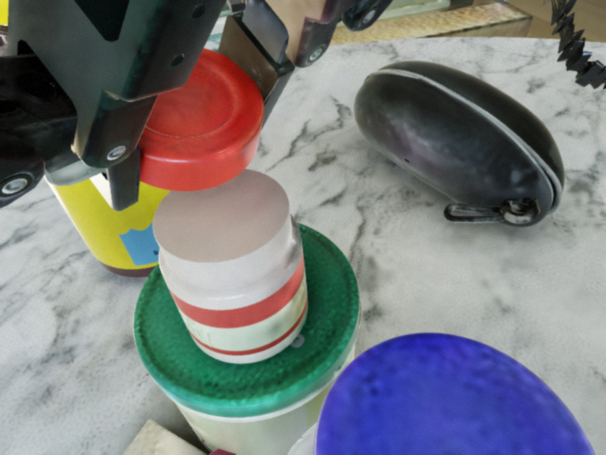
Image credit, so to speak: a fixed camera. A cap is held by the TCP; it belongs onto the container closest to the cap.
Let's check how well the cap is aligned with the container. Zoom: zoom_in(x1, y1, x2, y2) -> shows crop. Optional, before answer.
zoom_in(50, 0, 350, 300)
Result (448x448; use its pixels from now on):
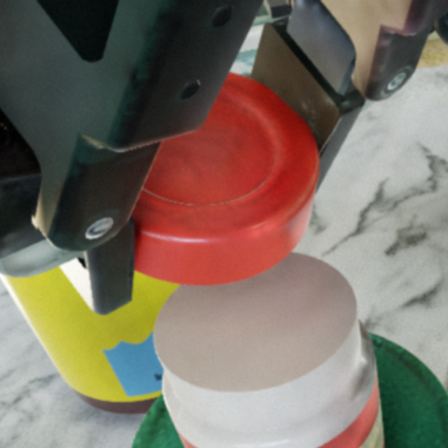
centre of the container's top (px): (255, 313)
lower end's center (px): (201, 194)
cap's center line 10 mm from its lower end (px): (199, 157)
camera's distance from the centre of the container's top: 12.6 cm
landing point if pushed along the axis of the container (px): (220, 257)
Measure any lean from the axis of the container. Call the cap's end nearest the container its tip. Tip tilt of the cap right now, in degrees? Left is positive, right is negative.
+10°
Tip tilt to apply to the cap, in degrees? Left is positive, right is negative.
-10°
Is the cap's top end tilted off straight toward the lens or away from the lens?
Toward the lens, 18 degrees.
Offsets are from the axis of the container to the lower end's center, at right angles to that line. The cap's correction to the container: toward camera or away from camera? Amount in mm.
Toward camera, 20.4 mm.
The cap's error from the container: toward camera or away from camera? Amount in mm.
Away from camera, 20.4 mm.
